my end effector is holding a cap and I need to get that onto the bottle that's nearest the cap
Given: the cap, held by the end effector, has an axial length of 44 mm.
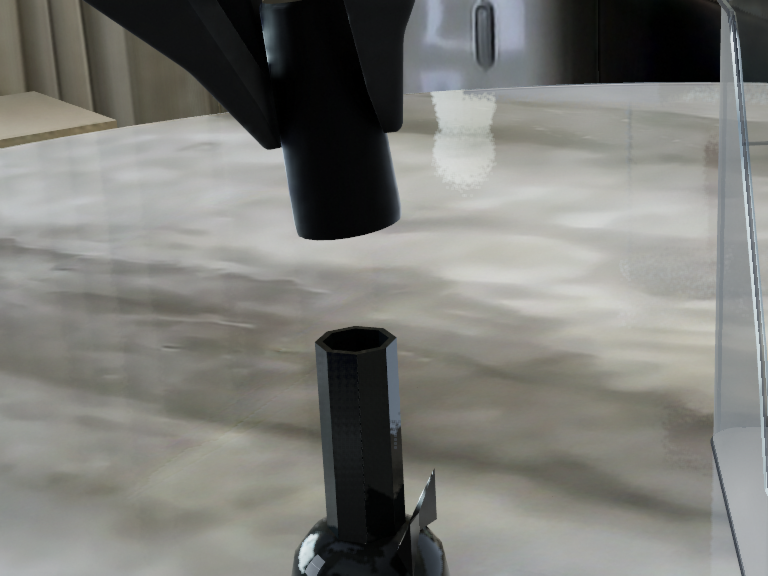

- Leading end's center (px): (349, 223)
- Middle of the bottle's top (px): (355, 339)
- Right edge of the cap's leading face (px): (402, 214)
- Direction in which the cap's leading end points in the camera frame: [0.16, 0.94, 0.31]
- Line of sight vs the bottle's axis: 70 degrees
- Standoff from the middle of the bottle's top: 23.6 mm
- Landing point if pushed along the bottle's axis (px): (356, 339)
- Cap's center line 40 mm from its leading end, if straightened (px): (336, 13)

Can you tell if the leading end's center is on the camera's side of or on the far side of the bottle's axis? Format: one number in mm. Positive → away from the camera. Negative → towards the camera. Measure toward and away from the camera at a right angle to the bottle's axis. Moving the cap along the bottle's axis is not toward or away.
0.2

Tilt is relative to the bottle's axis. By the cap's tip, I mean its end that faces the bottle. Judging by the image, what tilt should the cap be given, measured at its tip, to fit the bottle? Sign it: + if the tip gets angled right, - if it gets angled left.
-6°

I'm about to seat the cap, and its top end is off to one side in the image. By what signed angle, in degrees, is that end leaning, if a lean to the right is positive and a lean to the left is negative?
-6°

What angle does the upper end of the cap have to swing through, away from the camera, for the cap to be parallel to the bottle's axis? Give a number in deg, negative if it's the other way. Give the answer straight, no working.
0
